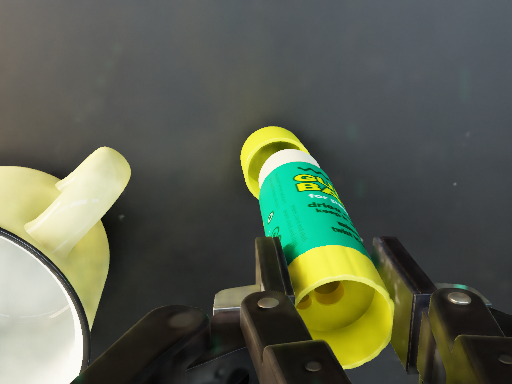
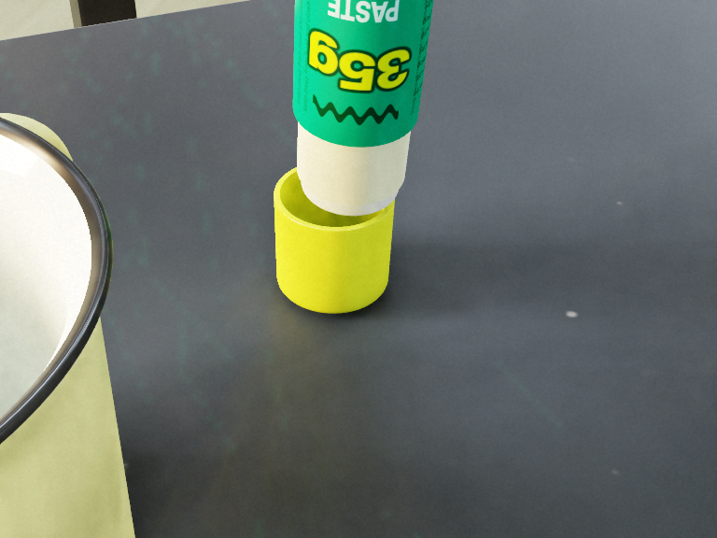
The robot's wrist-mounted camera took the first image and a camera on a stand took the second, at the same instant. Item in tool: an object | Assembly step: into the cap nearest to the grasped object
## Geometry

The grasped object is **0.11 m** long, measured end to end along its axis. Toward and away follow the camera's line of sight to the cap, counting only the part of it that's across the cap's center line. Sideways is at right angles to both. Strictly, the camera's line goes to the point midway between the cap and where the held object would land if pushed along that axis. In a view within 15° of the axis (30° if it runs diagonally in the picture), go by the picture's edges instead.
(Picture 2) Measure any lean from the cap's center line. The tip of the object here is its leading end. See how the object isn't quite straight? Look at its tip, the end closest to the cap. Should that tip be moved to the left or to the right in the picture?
Right
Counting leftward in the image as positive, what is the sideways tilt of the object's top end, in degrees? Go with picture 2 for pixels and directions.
-1.8°
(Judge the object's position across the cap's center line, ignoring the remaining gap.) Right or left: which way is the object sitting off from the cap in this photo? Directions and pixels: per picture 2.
right
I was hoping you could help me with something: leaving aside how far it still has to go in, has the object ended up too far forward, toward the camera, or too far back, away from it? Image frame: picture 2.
back
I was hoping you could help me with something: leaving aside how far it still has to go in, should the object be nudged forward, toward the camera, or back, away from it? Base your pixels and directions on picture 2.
forward
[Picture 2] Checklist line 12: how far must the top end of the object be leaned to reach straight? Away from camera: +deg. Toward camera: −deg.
4.9°
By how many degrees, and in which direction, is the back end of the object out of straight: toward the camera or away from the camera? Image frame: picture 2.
4.9°, toward the camera
